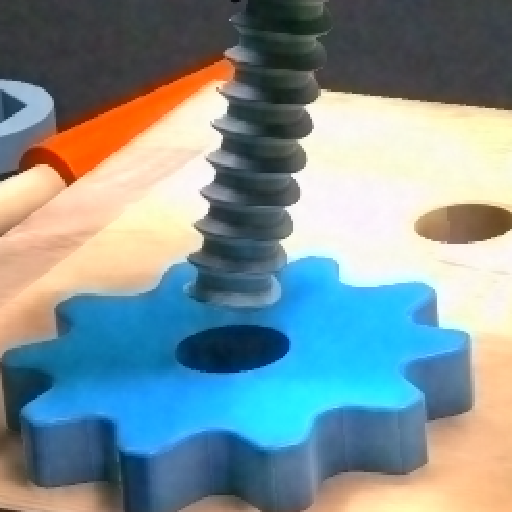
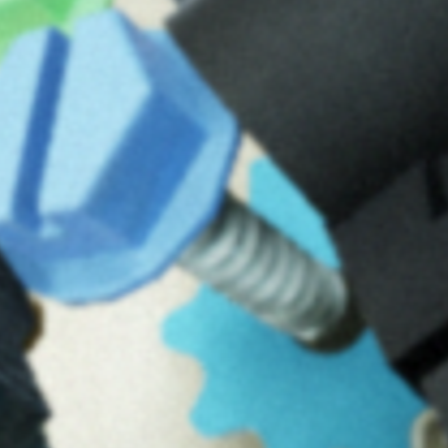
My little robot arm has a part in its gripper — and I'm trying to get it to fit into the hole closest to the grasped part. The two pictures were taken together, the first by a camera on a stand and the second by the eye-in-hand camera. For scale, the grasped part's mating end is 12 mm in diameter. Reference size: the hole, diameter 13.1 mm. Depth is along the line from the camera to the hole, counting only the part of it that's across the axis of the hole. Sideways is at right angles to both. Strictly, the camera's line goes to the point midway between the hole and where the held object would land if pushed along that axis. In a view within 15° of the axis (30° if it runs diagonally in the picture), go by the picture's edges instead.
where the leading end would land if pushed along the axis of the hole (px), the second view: [327, 309]

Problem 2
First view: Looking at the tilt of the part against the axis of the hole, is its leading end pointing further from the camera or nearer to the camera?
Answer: nearer

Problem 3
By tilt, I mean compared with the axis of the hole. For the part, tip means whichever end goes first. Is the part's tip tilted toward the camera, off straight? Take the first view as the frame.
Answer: Yes.
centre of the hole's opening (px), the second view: [327, 310]
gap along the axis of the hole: 5.7 mm
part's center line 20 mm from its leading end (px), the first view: [260, 136]
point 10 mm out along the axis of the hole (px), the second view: [307, 299]
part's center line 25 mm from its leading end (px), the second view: [222, 238]
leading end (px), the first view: [228, 302]
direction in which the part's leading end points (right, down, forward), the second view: [0.52, 0.56, 0.65]
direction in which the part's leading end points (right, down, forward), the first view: [-0.17, 0.90, 0.39]
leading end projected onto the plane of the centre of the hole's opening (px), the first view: [233, 347]
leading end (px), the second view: [315, 303]
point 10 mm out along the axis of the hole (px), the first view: [224, 268]

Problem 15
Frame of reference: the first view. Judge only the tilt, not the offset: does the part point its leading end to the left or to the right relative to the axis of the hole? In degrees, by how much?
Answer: 15.0° left

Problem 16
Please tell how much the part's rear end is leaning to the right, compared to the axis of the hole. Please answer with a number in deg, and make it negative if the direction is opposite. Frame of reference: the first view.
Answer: +15.0
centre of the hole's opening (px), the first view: [232, 348]

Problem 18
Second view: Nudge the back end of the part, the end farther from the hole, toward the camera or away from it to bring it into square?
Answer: Toward the camera

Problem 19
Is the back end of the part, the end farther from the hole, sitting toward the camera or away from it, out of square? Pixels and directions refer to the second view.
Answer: Away from it
